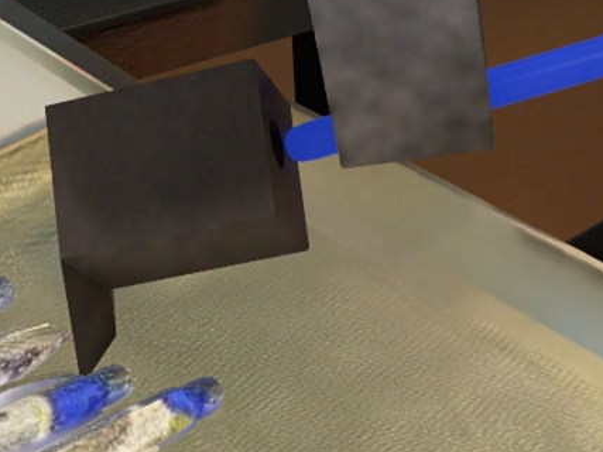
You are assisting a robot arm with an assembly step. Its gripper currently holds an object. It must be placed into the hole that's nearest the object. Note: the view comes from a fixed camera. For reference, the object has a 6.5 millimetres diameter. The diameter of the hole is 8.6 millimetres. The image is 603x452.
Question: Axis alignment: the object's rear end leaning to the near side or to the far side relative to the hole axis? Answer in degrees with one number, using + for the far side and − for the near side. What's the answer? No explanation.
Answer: -1
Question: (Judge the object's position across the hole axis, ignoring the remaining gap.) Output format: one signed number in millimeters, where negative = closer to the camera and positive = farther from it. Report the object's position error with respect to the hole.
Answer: 3.1
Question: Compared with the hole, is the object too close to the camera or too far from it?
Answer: Too far
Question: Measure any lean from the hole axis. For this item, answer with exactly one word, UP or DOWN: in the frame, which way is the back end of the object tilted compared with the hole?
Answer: UP
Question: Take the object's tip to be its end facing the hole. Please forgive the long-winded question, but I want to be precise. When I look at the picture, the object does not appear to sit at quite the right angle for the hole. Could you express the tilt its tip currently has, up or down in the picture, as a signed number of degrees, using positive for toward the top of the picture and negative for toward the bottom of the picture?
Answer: -4°
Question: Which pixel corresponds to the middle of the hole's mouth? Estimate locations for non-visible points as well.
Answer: (277, 143)
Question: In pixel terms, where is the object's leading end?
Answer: (287, 147)
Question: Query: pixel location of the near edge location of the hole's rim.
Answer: (271, 144)
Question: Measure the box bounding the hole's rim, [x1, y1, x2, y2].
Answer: [269, 117, 284, 169]
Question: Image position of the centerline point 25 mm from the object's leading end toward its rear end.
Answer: (432, 105)
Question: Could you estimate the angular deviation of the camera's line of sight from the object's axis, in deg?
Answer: 78
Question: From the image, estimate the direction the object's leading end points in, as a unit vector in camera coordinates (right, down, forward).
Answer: [-0.93, 0.23, 0.27]
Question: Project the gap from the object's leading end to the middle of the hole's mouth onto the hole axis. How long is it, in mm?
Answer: 1.0 mm
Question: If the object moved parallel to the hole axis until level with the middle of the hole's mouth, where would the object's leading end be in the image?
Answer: (282, 148)
